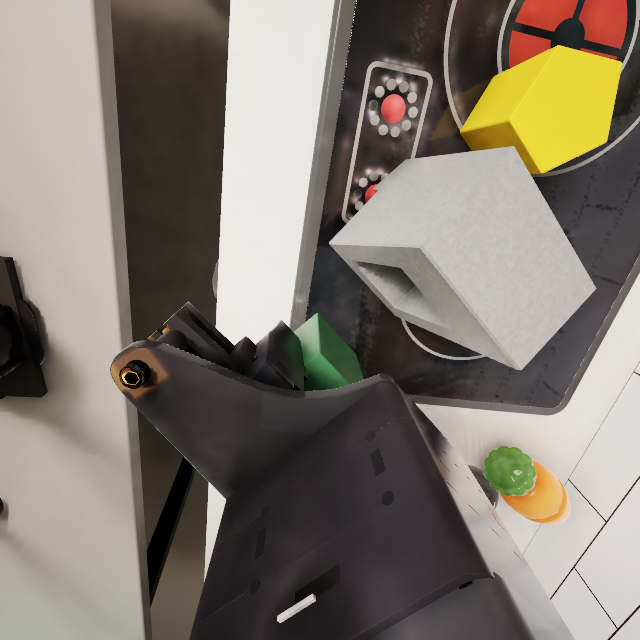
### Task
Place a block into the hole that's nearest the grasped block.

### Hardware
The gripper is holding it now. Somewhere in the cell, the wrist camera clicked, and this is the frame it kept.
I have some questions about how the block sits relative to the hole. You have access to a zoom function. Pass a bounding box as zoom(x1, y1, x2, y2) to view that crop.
zoom(250, 160, 530, 440)
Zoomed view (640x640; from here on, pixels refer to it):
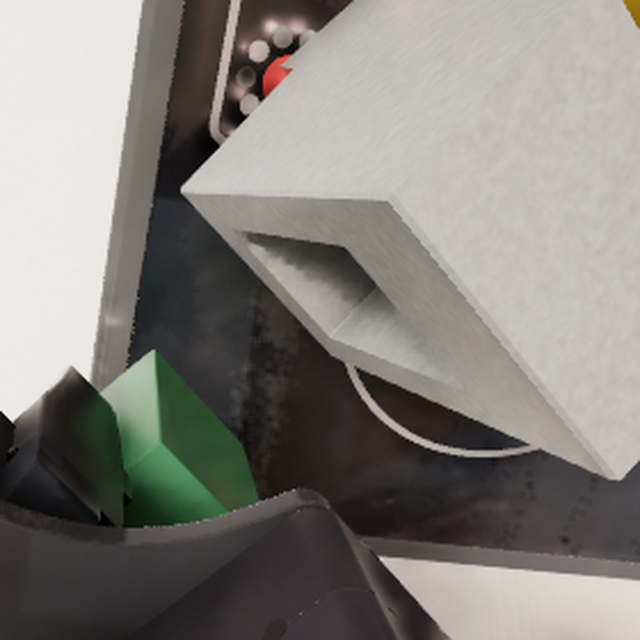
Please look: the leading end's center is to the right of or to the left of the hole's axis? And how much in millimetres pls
0.8 mm right
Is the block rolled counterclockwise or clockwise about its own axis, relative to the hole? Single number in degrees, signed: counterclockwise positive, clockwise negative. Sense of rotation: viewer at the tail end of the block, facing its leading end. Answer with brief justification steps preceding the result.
Across its leading end, its midline runs from (156, 387) to (259, 496)
Matched to the hole, that would run from (157, 389) to (258, 493)
So it's rolled about 4° counterclockwise
Answer: 4
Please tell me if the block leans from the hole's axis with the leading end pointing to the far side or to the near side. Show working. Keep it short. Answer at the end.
If it were straight, the block would be seen about 90° from end-on
It's seen about 102° from end-on
Its tail end leans 102 - 90 = 12° to the far side, so its leading end points to the near side
Answer: Near side
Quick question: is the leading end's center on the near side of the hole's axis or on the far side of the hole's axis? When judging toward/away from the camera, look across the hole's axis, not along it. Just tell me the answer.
Near side
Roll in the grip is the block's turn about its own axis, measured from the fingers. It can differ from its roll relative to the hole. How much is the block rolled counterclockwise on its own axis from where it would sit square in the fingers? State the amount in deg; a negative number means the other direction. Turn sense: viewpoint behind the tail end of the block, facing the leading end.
0
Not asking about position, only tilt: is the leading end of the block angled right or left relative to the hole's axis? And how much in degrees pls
9° right
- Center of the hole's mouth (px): (335, 301)
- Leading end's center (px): (209, 443)
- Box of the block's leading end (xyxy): [154, 347, 279, 564]
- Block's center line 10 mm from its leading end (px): (162, 480)
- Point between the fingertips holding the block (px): (118, 487)
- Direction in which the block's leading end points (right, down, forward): [0.76, -0.62, -0.20]
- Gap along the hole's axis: 31.5 mm
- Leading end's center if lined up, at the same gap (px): (206, 440)
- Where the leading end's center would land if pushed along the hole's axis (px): (342, 300)
